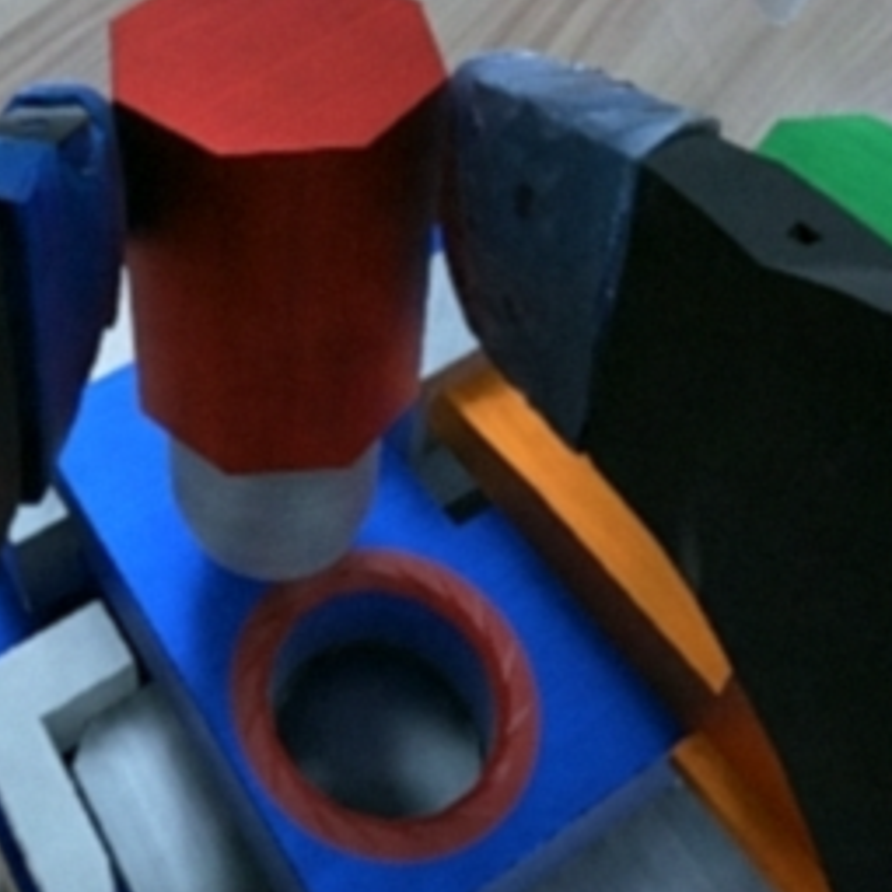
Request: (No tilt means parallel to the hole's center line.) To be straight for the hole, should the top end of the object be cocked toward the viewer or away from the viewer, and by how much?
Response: Toward the viewer, 6°
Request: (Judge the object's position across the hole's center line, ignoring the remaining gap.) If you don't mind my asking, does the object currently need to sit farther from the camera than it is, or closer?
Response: closer
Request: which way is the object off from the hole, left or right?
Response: left
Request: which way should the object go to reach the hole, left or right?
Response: right
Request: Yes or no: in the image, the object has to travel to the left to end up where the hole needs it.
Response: No
